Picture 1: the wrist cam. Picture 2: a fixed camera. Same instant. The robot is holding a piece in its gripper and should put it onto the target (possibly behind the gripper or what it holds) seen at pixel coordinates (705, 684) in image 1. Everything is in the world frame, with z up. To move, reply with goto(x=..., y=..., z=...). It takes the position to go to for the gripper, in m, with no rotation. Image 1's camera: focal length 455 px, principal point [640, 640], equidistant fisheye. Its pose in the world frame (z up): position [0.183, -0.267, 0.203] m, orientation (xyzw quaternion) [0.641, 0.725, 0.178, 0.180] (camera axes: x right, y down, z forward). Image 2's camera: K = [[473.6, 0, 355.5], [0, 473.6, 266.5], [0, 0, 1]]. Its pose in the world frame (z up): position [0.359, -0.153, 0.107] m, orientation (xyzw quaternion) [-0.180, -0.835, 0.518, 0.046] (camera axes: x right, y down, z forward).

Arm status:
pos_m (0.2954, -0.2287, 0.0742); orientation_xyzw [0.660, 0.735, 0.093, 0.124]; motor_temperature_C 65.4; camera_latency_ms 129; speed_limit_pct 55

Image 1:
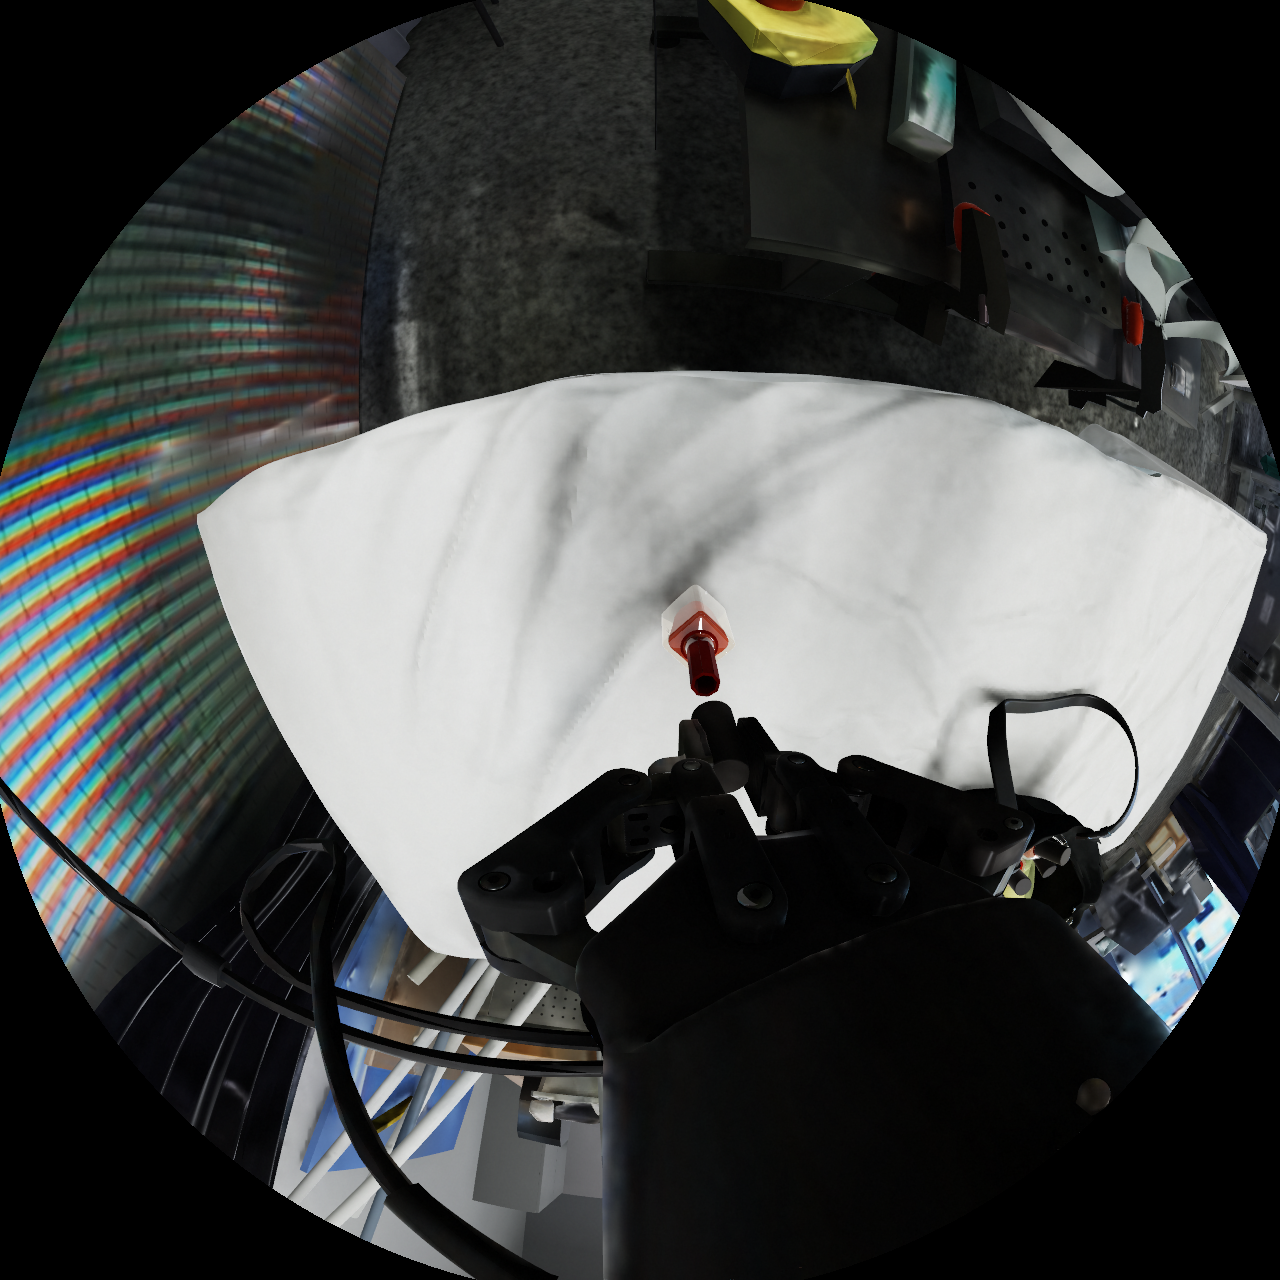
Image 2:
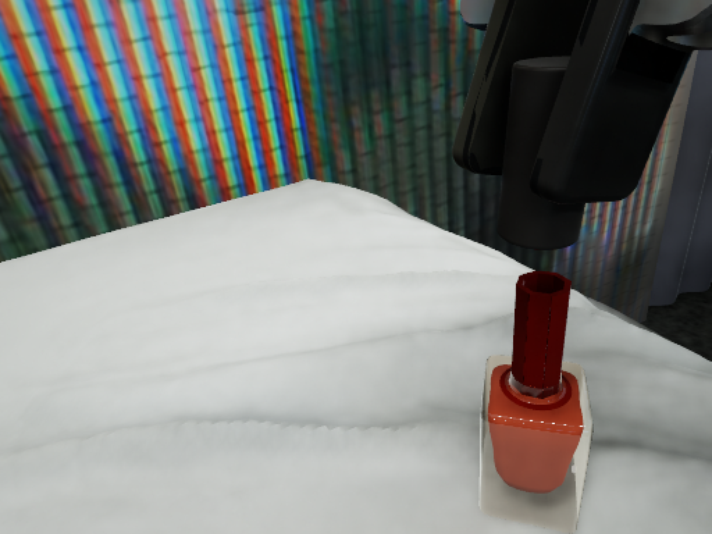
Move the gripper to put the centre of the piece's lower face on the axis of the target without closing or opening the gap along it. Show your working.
Now at (0.2954, -0.2287, 0.0742)
Move by (-0.0050, -0.0022, 0.0000)
x: 0.2954 - 0.0050 = 0.2904
y: -0.2287 - 0.0022 = -0.2309
z: 0.0742 + 0.0000 = 0.0742
Final answer: goto(x=0.2904, y=-0.2309, z=0.0742)
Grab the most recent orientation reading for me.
[0.660, 0.735, 0.093, 0.124]
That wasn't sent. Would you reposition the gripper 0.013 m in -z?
goto(x=0.2954, y=-0.2287, z=0.0612)
